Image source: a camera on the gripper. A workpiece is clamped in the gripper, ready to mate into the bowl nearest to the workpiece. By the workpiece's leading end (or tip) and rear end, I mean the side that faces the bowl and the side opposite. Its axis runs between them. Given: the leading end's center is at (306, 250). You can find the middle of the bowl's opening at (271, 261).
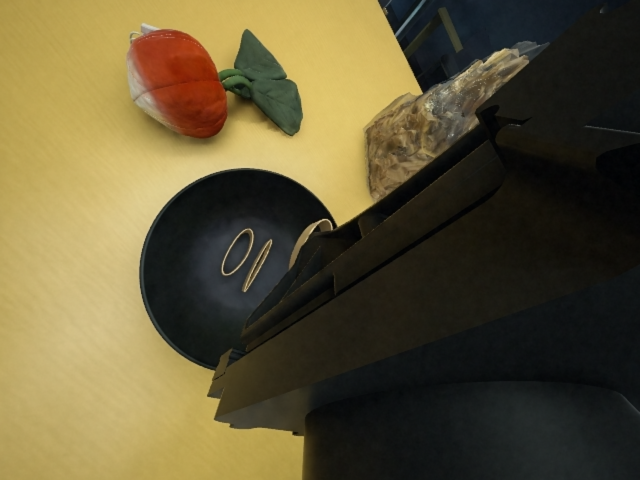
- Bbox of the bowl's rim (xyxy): [144, 170, 345, 370]
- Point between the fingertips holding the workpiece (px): (317, 242)
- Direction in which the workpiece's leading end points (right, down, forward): [-0.55, 0.15, 0.82]
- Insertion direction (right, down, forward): [-0.53, 0.17, 0.83]
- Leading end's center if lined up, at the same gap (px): (284, 258)
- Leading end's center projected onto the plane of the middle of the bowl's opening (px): (291, 254)
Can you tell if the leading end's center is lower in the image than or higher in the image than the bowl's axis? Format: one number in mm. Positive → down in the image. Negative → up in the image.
-1.4
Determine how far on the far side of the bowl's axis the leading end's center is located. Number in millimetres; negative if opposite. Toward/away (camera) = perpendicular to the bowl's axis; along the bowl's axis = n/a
19.4
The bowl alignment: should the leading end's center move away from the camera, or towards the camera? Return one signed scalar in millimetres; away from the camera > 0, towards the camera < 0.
-19.4
